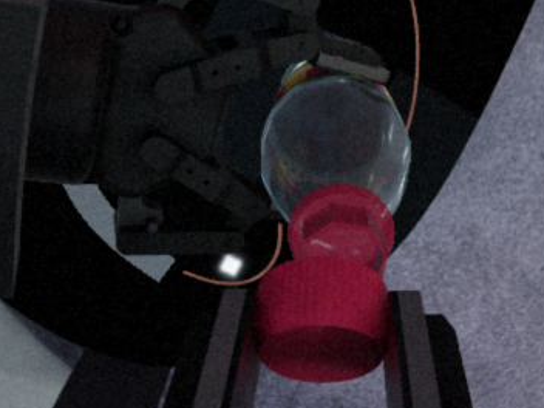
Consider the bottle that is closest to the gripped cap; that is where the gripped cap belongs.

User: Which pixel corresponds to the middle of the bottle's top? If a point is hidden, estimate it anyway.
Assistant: (342, 262)
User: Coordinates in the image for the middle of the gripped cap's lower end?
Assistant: (322, 296)
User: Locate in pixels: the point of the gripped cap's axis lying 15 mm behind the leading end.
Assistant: (321, 353)
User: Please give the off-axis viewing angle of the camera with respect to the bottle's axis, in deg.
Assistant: 30°
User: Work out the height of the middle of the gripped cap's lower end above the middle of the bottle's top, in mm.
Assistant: 21.4 mm
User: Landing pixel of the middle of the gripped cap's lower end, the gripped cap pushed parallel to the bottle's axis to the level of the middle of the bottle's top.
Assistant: (323, 251)
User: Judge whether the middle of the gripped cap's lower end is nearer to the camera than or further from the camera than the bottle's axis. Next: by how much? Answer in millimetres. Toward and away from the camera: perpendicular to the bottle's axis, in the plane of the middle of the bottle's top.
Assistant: Nearer, 3.6 mm
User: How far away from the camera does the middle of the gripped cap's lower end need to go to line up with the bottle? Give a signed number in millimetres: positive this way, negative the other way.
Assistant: +3.6
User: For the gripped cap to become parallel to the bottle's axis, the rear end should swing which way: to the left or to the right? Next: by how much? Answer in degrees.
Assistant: Right, 1°
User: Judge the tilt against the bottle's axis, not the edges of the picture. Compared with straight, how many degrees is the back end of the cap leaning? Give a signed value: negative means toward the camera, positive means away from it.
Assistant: +22°
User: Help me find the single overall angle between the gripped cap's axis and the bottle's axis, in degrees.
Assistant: 23°
